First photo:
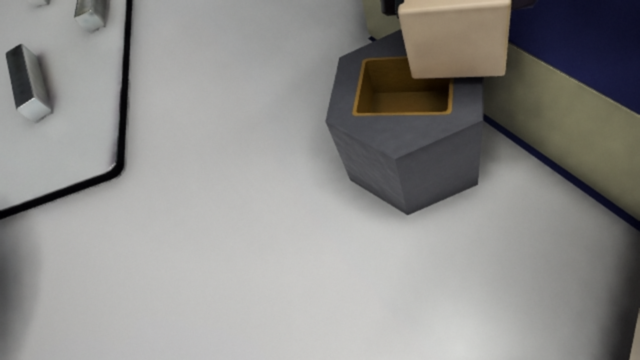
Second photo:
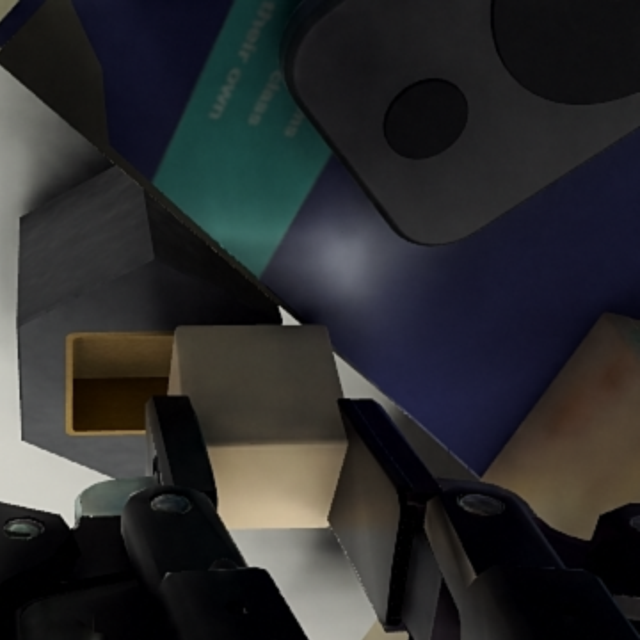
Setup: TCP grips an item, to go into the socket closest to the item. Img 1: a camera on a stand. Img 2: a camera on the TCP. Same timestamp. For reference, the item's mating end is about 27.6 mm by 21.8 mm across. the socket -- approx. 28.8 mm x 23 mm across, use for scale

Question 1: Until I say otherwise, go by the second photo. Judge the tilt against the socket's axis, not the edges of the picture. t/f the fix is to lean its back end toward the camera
true
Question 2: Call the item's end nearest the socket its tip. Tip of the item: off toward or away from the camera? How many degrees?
Toward, 5.6°
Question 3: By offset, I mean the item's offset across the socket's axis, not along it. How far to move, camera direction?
4.1 mm away from the camera.
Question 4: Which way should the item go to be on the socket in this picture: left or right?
left
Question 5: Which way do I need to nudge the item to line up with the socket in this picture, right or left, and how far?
Left, 18.1 mm
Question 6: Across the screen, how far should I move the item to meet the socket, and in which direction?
18.1 mm to the left
